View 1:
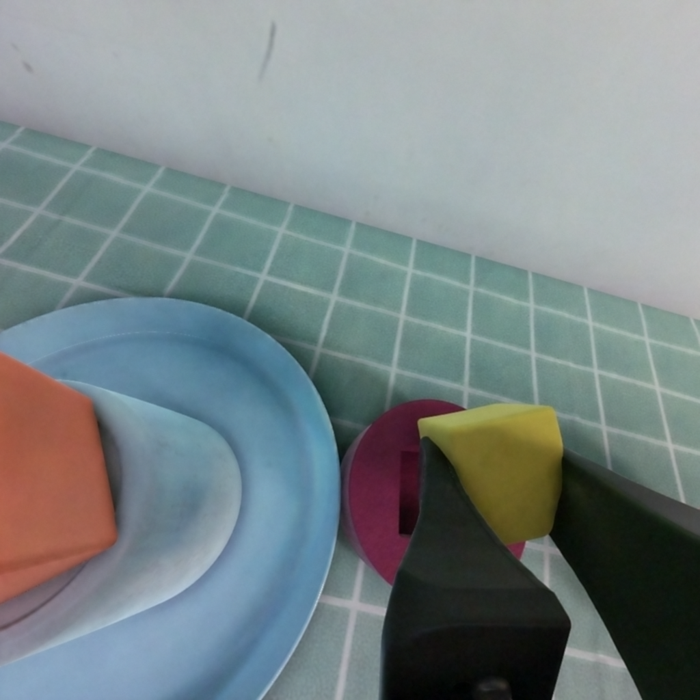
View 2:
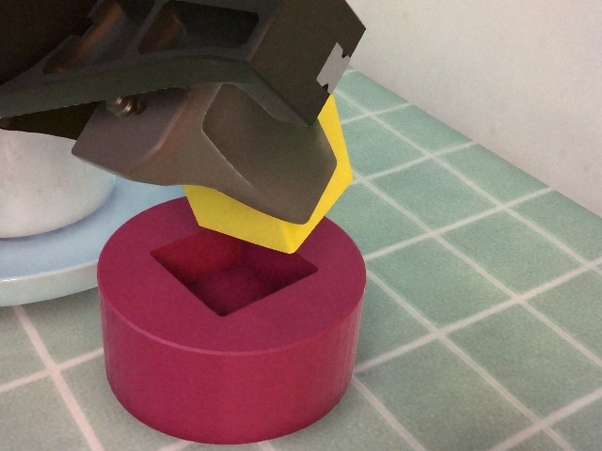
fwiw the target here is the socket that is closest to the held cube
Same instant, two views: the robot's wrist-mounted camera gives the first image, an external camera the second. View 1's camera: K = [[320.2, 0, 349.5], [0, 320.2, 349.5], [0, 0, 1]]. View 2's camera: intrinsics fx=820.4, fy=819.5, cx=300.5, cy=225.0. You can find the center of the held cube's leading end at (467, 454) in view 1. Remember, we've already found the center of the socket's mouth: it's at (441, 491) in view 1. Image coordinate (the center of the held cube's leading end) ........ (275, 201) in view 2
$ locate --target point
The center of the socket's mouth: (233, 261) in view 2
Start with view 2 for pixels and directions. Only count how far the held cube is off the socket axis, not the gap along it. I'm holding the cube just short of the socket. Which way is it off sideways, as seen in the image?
Right.
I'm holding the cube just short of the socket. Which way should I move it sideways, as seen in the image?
Left.
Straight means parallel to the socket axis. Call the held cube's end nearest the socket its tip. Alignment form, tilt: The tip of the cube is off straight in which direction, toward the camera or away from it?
The tip is off straight by 7° away from the camera.
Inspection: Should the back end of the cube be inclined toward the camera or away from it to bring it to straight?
The back end should be inclined 7° away from the camera.
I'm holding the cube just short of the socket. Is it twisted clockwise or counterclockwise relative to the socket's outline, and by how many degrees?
Counterclockwise, 16 degrees.
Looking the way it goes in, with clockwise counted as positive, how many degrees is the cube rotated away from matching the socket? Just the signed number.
-16
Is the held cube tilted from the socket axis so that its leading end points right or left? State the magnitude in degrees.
Right, 16°
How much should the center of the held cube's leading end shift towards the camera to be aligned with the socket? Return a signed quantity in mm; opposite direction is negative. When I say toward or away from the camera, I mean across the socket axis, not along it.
6
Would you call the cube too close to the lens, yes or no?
No
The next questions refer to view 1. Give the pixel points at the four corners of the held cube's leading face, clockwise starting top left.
(416, 417), (499, 403), (519, 493), (433, 510)
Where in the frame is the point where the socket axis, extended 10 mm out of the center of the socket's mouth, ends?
(453, 490)
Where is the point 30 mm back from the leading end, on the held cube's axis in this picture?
(511, 472)
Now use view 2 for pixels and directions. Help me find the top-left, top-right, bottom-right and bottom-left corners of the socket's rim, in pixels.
(146, 252), (244, 213), (320, 270), (220, 318)
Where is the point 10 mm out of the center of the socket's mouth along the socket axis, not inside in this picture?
(234, 233)
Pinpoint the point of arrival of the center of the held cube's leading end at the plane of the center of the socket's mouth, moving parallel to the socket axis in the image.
(272, 251)
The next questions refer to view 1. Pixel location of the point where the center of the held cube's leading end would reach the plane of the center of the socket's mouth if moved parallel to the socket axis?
(446, 459)
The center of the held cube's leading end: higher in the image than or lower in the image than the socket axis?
Higher
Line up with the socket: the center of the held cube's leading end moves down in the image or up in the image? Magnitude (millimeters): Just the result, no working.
Down, 12 mm
